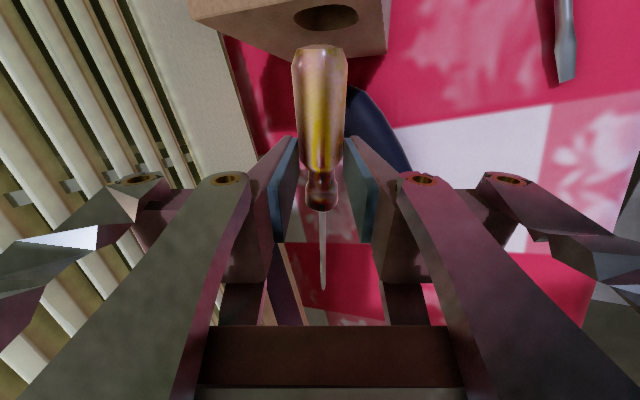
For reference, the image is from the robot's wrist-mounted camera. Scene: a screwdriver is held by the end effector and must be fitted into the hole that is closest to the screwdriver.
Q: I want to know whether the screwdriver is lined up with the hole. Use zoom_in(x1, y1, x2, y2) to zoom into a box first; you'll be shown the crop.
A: zoom_in(160, 0, 470, 310)
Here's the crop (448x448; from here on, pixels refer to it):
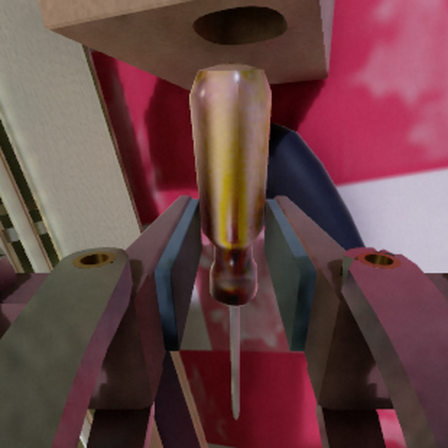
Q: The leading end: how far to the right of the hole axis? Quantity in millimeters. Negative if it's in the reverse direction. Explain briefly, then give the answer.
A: Leading end at (230, 61), hole at (240, 28)
Gap along the axis ≈ 6.5 mm
Pushed straight in, it lands at (229, 31)
Its miss has a component of 10.9 px to the left
Scale that way ≈ 3.8 px/mm
Offset = 10.9 / 3.8 = 2.9 mm
=> -2.9
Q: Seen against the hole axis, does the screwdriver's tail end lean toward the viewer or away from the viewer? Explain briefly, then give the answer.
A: If it were straight, the screwdriver would be seen about 76° from end-on
It's seen about 90° from end-on
Its tail end leans 90 - 76 = 14° away from the viewer, so its leading end points toward the viewer
=> away
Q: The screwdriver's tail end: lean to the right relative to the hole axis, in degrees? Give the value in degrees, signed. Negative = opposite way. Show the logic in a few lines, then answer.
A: Leading end at (230, 61)
50 mm back along its center line: (233, 228)
If it were straight, that would be at (234, 239)
The difference has a component of 1.8 px to the left
At about 2.78 px/mm, that's 1.8 / 2.78 = 0.6 mm
Its tail end leans asin(0.6 / 50) = 1° that way, so its leading end points to the right
=> -1
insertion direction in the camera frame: [-0.03, -0.91, -0.41]
